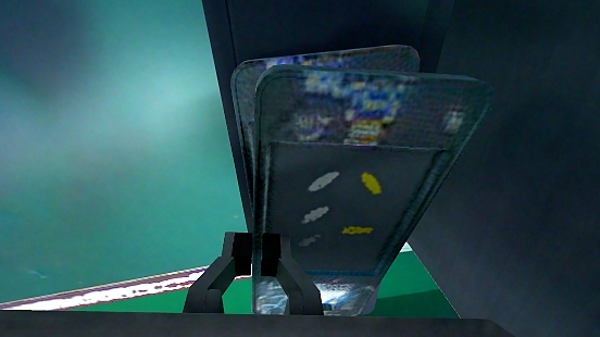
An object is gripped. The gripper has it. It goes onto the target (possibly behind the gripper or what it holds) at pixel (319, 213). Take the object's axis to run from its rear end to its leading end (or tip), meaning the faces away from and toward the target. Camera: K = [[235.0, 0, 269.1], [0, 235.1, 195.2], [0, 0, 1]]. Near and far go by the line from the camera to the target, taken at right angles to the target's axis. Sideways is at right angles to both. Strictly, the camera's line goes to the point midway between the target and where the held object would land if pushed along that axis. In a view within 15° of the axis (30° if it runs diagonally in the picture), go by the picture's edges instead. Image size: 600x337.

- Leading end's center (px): (324, 232)
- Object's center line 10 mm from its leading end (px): (328, 245)
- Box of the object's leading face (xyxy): [251, 61, 486, 304]
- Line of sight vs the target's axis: 40°
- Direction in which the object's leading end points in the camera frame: [-0.01, -0.63, 0.78]
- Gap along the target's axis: 13.7 mm
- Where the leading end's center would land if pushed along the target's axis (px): (320, 218)
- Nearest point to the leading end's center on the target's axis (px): (323, 227)
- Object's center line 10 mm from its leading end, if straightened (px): (328, 244)
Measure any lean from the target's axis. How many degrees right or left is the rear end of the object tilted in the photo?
2° left.
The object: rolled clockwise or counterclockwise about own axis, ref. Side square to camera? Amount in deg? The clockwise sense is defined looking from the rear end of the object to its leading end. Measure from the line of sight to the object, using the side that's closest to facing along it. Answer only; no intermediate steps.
21° clockwise
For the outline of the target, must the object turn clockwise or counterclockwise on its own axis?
Counterclockwise
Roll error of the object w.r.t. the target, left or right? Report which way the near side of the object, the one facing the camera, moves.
Right
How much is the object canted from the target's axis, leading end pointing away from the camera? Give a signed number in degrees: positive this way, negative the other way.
-5
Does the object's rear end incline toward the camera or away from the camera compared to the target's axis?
Away
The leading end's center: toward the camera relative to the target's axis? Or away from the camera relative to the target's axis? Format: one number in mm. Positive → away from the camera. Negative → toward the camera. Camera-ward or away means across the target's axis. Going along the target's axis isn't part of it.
4.0
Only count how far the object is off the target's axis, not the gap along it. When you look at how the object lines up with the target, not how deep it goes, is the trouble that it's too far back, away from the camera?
Yes
